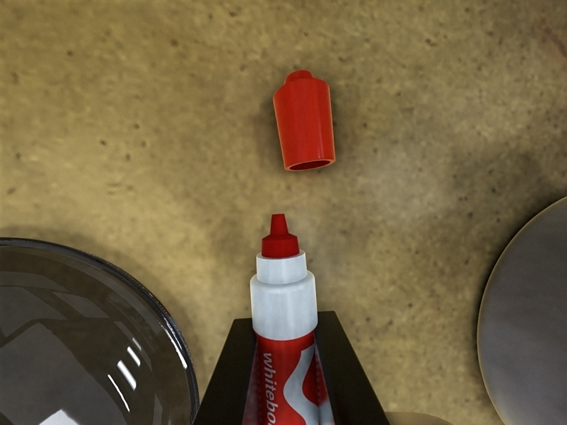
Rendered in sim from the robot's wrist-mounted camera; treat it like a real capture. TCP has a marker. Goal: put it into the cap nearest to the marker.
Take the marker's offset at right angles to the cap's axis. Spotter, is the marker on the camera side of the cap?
Yes
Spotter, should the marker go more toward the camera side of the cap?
No
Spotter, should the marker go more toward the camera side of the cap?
No
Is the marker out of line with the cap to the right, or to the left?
left
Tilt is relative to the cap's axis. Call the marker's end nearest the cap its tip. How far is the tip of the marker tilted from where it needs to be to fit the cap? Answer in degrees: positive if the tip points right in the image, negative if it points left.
+4°
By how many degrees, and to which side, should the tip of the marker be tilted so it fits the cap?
4° to the left
